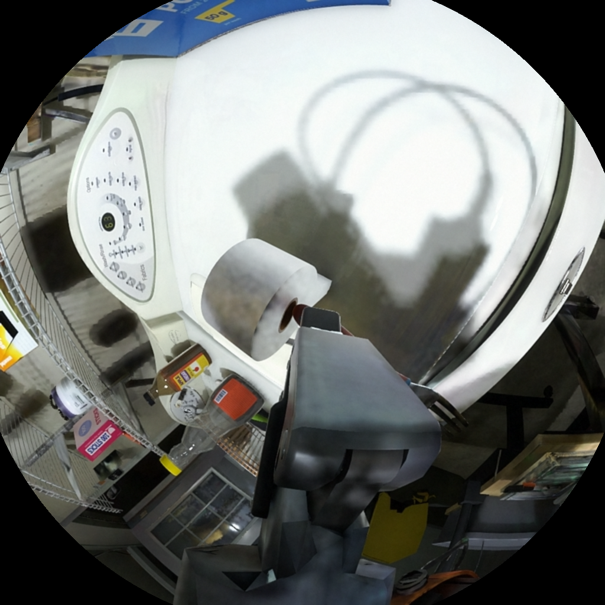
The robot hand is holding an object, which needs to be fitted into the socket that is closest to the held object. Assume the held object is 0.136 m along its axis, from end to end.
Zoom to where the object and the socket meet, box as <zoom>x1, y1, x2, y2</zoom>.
<zoom>250, 250, 350, 350</zoom>
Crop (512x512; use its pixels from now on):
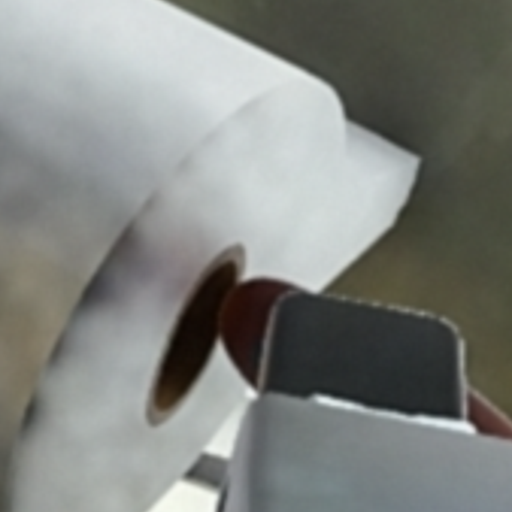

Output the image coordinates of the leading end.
[226, 299]

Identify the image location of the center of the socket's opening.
[195, 338]

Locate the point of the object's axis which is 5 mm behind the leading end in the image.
[255, 321]

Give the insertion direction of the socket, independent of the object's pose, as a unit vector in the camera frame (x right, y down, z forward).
[-0.82, -0.49, 0.29]

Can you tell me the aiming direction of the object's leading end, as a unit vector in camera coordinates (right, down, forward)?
[-0.75, -0.54, 0.37]

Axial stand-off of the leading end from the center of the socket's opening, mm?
2 mm

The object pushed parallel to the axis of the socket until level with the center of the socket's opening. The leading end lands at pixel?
[215, 293]

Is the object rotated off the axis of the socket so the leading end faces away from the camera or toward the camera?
away

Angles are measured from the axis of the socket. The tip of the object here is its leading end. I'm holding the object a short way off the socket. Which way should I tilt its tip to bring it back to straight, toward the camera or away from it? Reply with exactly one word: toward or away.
toward

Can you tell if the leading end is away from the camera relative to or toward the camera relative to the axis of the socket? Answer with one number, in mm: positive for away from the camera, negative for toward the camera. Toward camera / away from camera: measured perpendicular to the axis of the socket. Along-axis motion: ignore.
-3

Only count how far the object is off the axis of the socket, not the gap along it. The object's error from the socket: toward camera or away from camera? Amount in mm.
Toward camera, 3 mm.
